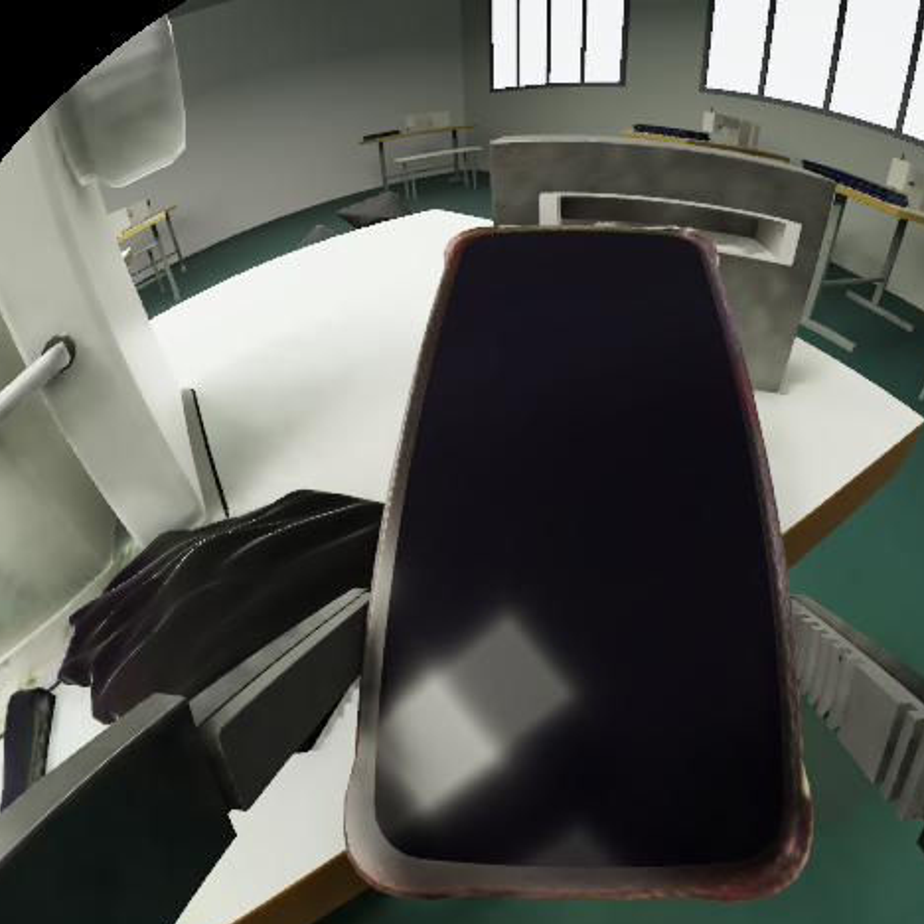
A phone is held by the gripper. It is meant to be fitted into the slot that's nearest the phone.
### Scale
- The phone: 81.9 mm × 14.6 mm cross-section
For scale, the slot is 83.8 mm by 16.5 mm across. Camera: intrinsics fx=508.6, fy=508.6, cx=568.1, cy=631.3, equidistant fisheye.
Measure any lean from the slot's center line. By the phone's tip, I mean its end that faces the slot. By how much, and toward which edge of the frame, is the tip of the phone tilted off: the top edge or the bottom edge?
16° toward the top edge
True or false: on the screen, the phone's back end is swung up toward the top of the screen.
False
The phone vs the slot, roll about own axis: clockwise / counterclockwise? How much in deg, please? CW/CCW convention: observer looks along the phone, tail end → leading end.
Counterclockwise, 1°
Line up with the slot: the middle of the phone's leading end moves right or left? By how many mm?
Right, 33 mm
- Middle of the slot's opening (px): (673, 223)
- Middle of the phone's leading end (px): (581, 239)
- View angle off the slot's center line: 15°
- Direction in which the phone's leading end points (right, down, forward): [0.01, -0.96, 0.27]
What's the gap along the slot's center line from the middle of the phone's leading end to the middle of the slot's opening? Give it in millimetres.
Can't tell exactly from nearly end-on: probably 18 to 40 mm. A look from the side would settle it.
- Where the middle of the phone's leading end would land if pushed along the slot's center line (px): (581, 224)
